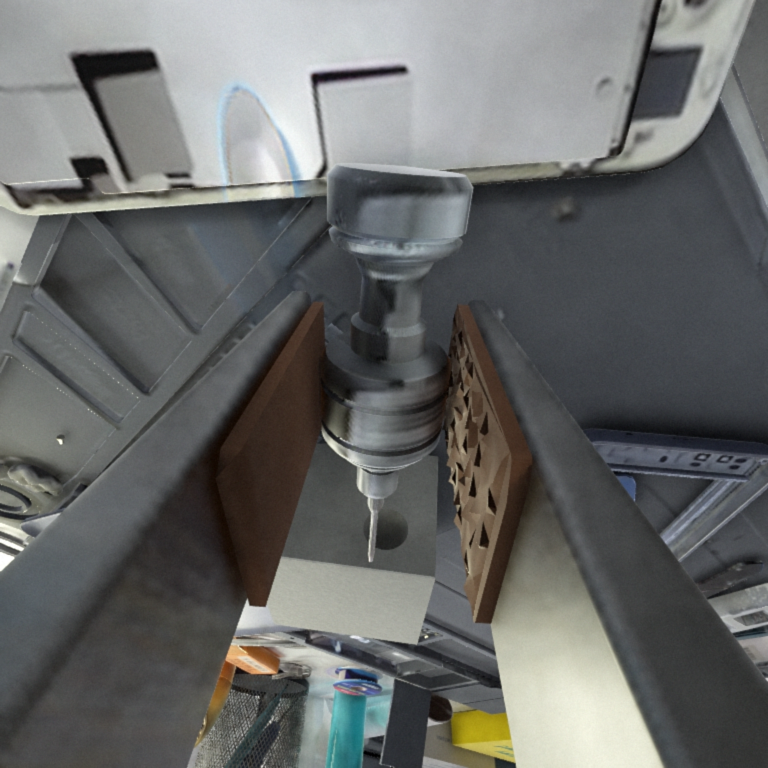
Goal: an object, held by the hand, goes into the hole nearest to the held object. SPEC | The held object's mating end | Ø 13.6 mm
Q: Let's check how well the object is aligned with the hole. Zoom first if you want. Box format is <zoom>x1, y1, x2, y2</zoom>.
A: <zoom>230, 418, 580, 768</zoom>
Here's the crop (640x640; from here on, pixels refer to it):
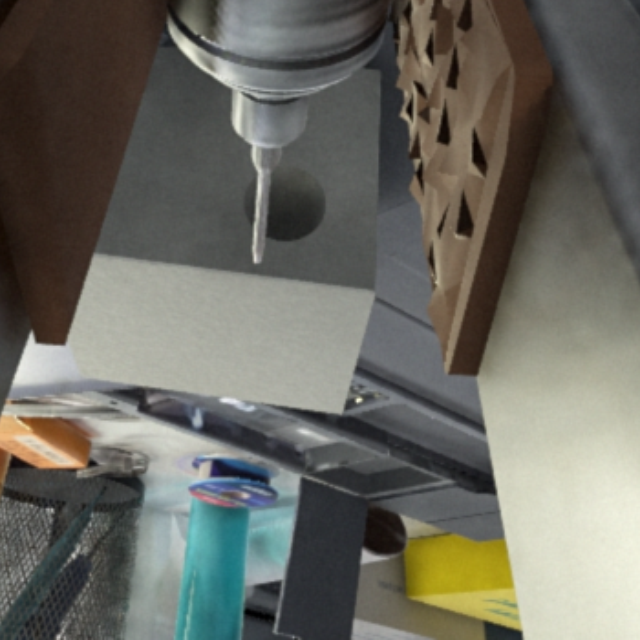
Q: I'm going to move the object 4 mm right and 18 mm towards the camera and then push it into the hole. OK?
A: Not yet. That move goes the wrong way. Swing the object's back end 12° towards the camera, pivoting on its leading end. Shift the object 4 mm right and 18 mm away from the camera. Then slide it straight in.
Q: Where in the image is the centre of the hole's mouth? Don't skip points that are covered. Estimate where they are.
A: (284, 202)
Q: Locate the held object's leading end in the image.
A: (257, 261)
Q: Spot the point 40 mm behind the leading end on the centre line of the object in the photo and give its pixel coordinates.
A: (275, 40)
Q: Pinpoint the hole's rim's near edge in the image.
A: (282, 241)
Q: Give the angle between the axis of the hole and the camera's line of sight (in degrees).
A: 29°
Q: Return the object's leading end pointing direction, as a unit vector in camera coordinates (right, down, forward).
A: [-0.07, 0.86, 0.50]
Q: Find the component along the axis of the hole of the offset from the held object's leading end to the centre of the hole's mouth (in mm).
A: 15 mm
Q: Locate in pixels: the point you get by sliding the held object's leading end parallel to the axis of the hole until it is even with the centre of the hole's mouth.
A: (255, 305)
